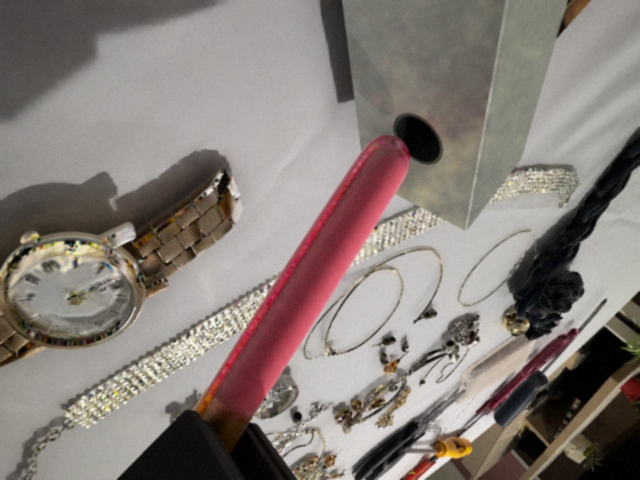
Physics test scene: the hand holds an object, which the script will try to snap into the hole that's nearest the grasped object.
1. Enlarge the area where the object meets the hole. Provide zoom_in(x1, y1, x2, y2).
zoom_in(230, 10, 500, 280)
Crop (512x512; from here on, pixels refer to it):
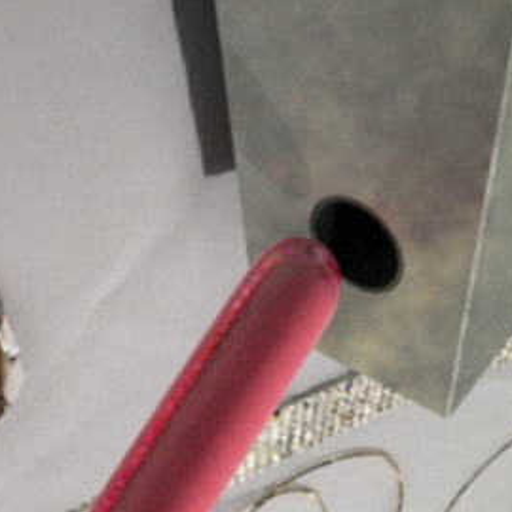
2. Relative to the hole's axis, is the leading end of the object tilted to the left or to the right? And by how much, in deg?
Left, 8 deg
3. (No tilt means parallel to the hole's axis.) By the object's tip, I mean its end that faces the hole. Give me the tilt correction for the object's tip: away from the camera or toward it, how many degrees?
Away from the camera, 8°
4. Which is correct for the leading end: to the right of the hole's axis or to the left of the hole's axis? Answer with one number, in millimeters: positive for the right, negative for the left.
-3.2
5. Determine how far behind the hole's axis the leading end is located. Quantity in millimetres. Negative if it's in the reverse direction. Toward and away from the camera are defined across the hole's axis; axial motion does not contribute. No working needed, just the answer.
0.0
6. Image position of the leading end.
[319, 248]
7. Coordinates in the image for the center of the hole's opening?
[355, 246]
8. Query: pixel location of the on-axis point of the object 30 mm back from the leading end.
[191, 445]
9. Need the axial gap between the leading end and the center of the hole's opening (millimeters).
3.8 mm
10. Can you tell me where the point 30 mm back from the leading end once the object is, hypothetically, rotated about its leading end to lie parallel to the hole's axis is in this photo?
[168, 415]
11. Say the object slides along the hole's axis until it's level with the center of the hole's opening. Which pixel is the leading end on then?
[336, 229]
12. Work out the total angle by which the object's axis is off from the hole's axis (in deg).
11 deg
